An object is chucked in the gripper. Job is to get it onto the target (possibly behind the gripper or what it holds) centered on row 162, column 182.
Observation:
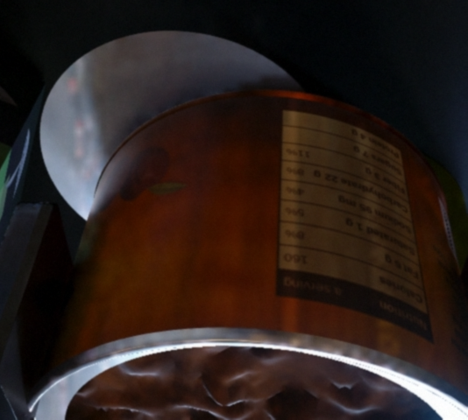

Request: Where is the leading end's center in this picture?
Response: (264, 233)
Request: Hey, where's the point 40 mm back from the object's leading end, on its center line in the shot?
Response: (257, 375)
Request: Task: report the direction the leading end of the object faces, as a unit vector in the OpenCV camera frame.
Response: [0.12, -0.70, 0.70]
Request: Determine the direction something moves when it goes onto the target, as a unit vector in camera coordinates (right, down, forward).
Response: [0.13, -0.69, 0.72]
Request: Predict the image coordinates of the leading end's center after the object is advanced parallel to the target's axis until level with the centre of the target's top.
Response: (265, 204)
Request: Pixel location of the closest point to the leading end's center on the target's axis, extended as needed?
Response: (176, 189)
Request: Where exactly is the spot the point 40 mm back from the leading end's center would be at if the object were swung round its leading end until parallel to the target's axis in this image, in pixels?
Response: (255, 373)
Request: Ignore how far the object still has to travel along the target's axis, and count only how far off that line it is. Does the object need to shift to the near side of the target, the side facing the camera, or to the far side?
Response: near
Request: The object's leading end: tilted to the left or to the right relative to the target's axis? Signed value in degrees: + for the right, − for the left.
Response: -0.5
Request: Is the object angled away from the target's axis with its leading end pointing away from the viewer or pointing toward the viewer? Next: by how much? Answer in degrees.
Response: toward, 1.0°
